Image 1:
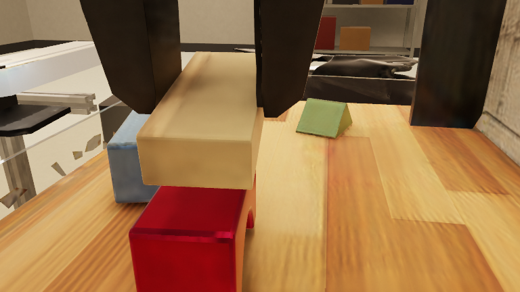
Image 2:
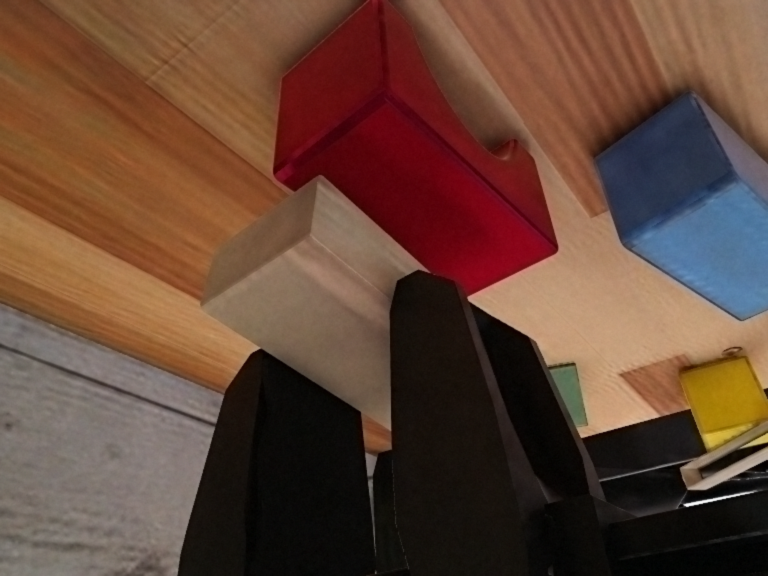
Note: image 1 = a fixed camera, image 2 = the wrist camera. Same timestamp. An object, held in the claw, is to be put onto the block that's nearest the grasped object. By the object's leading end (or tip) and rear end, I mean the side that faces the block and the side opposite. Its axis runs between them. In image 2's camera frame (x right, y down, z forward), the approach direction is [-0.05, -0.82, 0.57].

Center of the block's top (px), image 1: (204, 181)
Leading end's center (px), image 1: (219, 126)
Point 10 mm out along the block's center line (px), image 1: (202, 154)
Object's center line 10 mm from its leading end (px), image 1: (217, 95)
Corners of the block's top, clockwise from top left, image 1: (184, 147), (256, 149), (235, 236), (124, 231)
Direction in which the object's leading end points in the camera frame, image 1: [0.01, 0.85, 0.52]
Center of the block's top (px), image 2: (429, 220)
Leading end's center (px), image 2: (387, 310)
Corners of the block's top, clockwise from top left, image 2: (268, 179), (386, 88), (563, 254), (457, 305)
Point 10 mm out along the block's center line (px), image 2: (434, 259)
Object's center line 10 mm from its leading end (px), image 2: (383, 354)
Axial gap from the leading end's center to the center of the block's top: 22 mm
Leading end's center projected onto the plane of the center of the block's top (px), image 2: (382, 221)
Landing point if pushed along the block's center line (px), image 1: (222, 192)
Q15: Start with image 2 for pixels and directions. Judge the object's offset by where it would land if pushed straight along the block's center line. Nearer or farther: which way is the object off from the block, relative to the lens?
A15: Nearer
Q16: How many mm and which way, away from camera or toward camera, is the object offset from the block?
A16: 1 mm toward the camera.
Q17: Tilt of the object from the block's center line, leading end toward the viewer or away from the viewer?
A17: Away
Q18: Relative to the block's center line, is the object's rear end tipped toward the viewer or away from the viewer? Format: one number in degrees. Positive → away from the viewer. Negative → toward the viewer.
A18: -8
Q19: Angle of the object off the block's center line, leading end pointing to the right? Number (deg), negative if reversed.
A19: 6
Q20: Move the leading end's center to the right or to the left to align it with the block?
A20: Right
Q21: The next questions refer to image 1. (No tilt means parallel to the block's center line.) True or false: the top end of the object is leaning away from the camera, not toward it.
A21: False
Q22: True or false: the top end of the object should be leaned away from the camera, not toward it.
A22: True
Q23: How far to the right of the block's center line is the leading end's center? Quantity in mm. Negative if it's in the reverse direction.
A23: 6
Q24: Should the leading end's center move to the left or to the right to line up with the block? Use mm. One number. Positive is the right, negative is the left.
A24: -6
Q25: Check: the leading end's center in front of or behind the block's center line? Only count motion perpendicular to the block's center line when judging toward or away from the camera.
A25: In front
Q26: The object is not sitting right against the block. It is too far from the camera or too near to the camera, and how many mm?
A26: Too near to the camera, by 8 mm.
